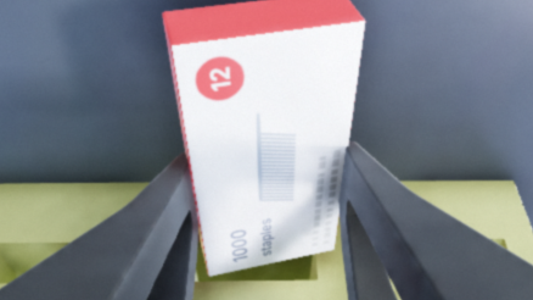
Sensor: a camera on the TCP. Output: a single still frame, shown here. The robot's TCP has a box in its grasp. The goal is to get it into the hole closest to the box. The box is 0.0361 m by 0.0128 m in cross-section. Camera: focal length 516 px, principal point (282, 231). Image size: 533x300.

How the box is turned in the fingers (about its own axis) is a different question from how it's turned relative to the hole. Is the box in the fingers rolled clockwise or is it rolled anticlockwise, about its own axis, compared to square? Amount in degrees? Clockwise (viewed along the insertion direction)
Anticlockwise, 14°
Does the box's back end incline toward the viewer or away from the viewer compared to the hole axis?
Away
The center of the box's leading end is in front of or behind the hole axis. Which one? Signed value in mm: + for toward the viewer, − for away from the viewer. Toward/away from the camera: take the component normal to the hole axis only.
-2.3
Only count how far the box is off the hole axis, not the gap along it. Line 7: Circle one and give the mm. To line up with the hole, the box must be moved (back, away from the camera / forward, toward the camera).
Forward, toward the camera, 2.3 mm
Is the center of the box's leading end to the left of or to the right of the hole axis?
Right
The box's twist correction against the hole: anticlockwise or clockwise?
The twist correction is clockwise.
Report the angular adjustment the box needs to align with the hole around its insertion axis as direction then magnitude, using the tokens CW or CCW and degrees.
CW 14
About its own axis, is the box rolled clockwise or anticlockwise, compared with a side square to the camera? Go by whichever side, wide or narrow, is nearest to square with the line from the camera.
Anticlockwise
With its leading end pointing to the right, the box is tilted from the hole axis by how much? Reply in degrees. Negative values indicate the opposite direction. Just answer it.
+1
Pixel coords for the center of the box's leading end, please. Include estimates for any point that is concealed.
(267, 246)
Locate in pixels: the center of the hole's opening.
(252, 260)
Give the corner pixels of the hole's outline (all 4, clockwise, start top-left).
(189, 241), (314, 240), (317, 280), (186, 281)
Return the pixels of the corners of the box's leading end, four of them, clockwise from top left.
(200, 242), (320, 218), (334, 250), (208, 277)
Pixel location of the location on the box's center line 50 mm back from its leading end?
(264, 95)
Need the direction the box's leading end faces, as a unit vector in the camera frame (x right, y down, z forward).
[-0.01, 0.66, 0.75]
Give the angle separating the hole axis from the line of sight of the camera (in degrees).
33°
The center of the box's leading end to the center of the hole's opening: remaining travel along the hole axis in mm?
3.6 mm
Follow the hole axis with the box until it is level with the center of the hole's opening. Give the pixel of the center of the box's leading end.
(267, 253)
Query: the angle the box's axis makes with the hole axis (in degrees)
5°
